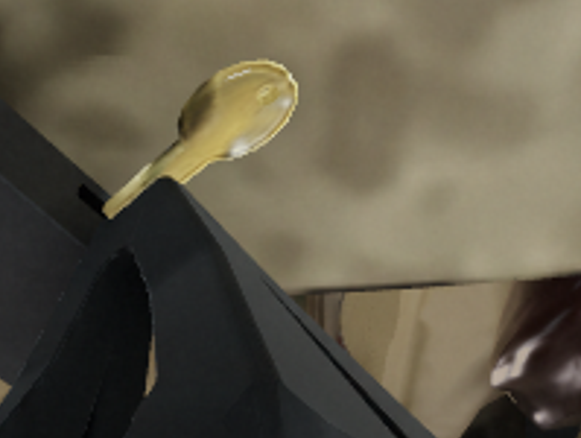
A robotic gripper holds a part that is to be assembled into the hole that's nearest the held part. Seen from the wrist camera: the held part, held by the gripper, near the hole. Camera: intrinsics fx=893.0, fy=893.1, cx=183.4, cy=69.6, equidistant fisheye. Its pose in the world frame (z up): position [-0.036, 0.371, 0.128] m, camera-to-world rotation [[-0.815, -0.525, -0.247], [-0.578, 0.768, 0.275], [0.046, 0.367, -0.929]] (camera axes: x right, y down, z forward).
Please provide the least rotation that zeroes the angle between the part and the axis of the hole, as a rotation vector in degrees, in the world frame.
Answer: [-11, 2, -1]
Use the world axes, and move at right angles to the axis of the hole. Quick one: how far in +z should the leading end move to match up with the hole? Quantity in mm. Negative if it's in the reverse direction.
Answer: -5
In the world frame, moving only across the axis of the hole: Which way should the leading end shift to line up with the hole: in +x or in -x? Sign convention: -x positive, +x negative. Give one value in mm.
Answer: 2
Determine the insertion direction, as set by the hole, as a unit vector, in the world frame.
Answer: [0.19, 0.95, -0.23]
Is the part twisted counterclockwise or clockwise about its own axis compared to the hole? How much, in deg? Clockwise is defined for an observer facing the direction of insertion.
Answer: 32° counterclockwise
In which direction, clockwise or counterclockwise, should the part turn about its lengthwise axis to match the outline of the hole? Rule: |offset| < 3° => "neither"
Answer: clockwise
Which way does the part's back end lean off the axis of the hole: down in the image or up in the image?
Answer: up
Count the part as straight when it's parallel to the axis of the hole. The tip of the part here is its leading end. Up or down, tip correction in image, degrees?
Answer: Up 6°
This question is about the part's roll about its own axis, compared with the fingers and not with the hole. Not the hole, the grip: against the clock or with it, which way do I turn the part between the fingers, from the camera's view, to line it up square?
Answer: with
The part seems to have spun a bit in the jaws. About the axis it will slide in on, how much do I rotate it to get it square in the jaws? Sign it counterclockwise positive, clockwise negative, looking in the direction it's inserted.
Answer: -26°
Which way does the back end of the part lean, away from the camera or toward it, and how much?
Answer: Away from the camera, 9 degrees.
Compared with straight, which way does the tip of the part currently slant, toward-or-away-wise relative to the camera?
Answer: Toward the camera
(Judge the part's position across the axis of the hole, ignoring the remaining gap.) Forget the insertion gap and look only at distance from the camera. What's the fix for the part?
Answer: Move it away from the camera.
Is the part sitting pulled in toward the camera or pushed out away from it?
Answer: Pulled in toward the camera, 5 mm.
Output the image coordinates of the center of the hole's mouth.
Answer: (112, 217)
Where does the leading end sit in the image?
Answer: (115, 218)
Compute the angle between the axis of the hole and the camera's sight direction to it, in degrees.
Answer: 55
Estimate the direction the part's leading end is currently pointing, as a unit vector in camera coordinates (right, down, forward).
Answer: [-0.71, 0.65, 0.27]
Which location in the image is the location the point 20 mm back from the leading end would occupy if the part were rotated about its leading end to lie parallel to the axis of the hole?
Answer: (212, 152)
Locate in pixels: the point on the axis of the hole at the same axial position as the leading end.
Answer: (129, 205)
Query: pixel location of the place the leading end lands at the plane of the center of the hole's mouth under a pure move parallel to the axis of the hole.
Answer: (97, 230)
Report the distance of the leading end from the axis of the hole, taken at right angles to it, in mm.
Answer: 5
